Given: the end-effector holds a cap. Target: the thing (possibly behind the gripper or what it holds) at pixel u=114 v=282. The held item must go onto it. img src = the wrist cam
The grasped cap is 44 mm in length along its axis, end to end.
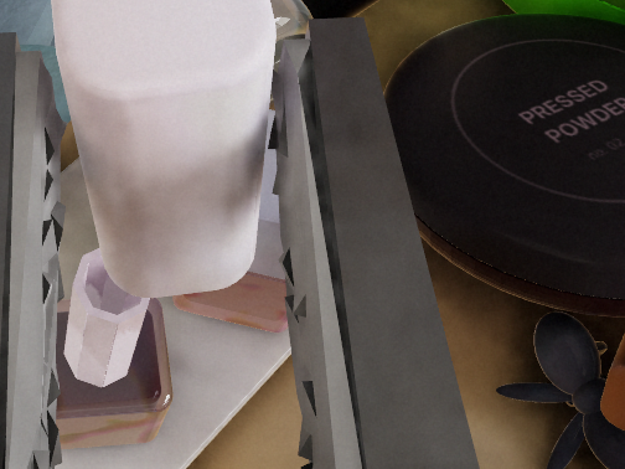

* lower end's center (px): (174, 221)
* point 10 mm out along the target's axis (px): (118, 261)
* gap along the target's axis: 7.31 cm
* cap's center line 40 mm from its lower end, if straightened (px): (236, 13)
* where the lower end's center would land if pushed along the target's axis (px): (121, 400)
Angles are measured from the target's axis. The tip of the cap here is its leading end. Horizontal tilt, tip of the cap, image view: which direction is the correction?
Left
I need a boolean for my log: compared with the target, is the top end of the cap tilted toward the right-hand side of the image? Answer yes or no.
no
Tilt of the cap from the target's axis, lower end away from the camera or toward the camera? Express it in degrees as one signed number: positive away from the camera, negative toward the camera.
3
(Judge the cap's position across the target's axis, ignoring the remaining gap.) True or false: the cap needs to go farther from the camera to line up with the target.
True
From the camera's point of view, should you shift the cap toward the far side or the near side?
The far side
